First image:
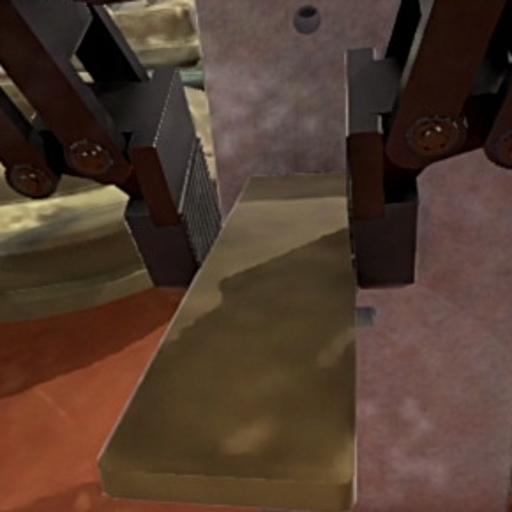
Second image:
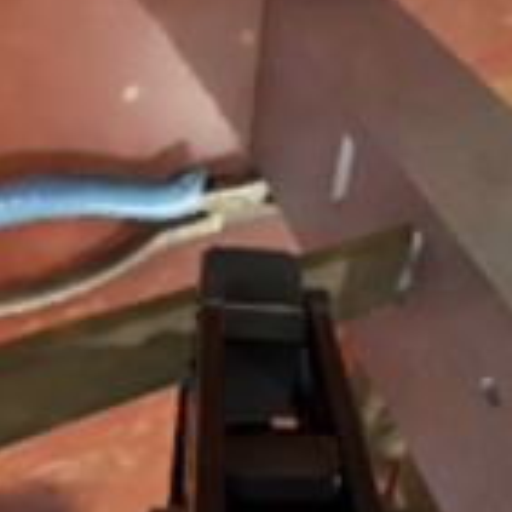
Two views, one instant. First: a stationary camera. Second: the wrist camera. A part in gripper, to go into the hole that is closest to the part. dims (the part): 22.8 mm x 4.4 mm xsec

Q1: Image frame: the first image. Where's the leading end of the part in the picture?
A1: [302, 182]
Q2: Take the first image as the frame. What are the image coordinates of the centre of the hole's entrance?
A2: [317, 183]
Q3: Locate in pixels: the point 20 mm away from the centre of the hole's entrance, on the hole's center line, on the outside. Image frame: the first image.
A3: [318, 223]
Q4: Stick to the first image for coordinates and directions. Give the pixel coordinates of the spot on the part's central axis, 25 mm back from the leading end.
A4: [291, 220]
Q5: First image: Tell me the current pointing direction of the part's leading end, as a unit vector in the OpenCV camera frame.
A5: [0.21, -0.32, 0.92]
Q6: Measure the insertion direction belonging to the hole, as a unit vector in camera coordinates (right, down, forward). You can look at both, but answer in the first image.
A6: [0.14, -0.43, 0.89]
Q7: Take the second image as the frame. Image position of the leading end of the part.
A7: [399, 265]
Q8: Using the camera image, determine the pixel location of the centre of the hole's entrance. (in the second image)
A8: [405, 266]
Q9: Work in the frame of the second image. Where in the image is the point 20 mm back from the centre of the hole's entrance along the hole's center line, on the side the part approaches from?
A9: [327, 286]
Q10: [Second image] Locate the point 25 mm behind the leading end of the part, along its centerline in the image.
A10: [306, 296]
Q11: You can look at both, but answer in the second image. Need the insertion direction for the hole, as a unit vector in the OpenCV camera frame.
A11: [0.90, -0.11, 0.43]
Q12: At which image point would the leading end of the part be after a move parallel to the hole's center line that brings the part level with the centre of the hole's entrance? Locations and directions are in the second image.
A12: [411, 262]
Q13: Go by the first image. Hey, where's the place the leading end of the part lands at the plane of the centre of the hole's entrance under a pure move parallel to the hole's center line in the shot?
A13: [302, 177]
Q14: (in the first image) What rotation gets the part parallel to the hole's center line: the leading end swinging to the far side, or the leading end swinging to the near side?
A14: Near side
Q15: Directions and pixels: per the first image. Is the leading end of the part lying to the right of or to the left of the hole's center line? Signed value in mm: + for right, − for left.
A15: -3.1
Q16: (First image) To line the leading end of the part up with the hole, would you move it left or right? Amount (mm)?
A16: Right, 3.1 mm
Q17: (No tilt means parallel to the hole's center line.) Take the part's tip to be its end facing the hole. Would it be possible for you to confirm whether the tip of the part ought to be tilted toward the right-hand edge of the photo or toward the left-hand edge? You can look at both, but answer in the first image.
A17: It ought to be tilted toward the left-hand edge.
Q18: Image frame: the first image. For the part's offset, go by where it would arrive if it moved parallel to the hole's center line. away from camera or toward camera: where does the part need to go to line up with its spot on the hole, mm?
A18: away from camera, 1.6 mm
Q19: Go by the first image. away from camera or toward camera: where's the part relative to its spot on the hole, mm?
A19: toward camera, 1.6 mm
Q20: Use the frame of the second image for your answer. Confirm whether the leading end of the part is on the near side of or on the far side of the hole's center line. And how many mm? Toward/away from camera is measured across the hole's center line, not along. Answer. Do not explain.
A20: Near side, 3.5 mm
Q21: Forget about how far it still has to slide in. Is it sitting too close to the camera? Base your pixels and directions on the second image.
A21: Yes
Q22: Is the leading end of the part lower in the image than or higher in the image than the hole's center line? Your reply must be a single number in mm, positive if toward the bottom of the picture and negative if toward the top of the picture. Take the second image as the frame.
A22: -0.5
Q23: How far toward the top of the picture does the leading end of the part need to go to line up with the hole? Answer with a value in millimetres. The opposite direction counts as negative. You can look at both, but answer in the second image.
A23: -0.5
